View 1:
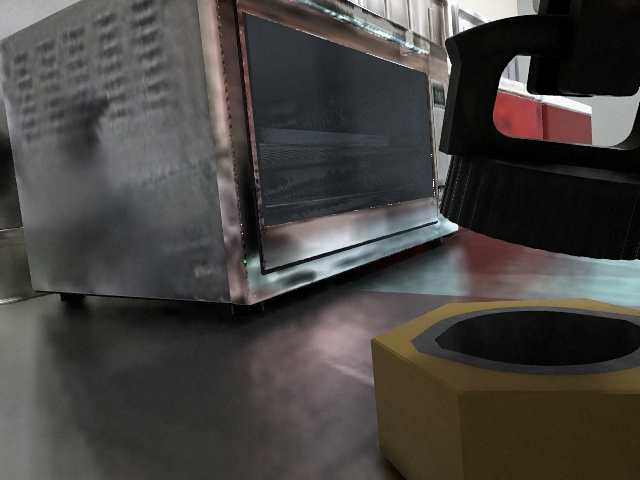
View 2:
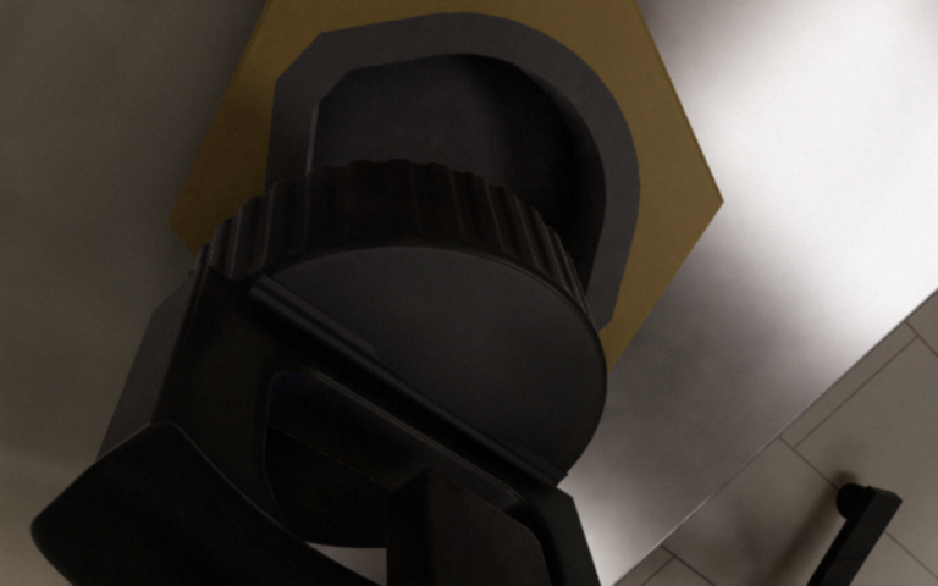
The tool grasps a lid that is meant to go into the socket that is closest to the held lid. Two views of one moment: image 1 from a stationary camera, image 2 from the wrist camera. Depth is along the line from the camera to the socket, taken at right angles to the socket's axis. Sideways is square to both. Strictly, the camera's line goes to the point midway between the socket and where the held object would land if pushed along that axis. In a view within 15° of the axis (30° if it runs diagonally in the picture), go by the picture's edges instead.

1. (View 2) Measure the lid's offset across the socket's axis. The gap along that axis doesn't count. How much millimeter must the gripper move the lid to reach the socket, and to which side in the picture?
19.7 mm to the right

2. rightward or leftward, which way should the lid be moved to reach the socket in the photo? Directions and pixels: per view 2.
rightward

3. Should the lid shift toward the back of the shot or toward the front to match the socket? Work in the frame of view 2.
Toward the front

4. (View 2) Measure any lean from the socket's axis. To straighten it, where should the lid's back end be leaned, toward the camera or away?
It should be leaned toward the camera.

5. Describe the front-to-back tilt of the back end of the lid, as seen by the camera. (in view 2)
Leaning away from the camera

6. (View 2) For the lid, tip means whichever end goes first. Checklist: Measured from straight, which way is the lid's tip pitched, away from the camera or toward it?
The tip is pitched 15° toward the camera.
